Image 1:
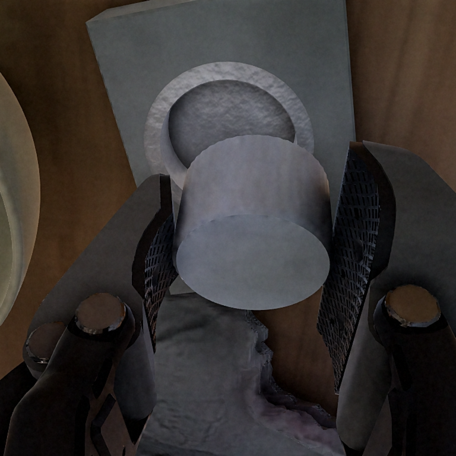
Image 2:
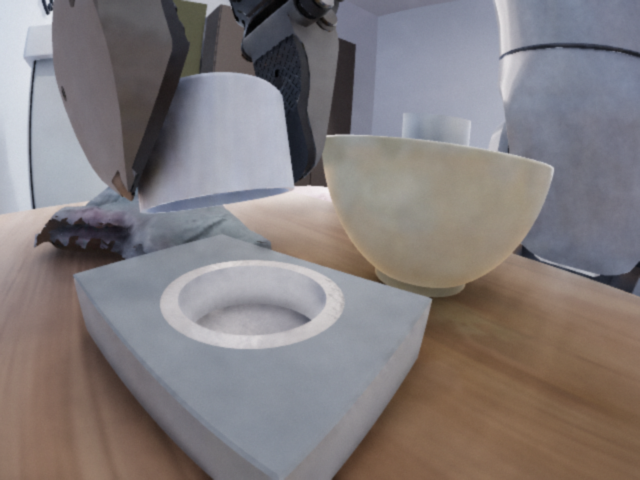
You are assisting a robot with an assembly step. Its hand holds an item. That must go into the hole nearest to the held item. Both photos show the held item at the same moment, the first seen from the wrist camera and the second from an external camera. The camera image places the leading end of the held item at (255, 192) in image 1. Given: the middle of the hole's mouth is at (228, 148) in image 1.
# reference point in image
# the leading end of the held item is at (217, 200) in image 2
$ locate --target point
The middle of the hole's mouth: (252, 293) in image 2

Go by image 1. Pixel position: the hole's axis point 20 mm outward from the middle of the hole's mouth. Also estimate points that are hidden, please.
(222, 178)
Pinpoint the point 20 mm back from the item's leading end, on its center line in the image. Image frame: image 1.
(252, 253)
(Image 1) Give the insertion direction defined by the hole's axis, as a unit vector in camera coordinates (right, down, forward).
[0.07, -0.52, 0.85]
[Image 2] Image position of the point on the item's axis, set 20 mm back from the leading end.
(208, 119)
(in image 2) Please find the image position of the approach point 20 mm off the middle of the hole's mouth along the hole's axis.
(251, 221)
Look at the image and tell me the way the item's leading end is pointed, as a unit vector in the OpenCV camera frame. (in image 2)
[0.14, 0.99, 0.10]
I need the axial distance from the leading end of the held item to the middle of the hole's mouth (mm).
26 mm
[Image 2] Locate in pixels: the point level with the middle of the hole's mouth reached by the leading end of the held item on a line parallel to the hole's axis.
(221, 300)
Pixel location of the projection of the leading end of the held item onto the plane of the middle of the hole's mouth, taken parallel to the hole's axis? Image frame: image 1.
(258, 151)
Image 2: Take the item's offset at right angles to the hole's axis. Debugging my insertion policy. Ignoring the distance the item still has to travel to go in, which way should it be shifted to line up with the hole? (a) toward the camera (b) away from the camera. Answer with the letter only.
b
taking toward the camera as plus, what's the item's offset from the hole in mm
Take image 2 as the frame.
+4 mm
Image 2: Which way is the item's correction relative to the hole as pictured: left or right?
Right
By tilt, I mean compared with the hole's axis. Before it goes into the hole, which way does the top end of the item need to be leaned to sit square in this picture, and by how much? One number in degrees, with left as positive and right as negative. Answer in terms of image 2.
-8°
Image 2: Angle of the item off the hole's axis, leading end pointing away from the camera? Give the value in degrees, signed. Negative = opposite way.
-14
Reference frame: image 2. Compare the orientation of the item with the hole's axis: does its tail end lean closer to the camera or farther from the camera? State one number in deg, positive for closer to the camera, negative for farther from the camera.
-14
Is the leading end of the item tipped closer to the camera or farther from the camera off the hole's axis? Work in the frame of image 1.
closer
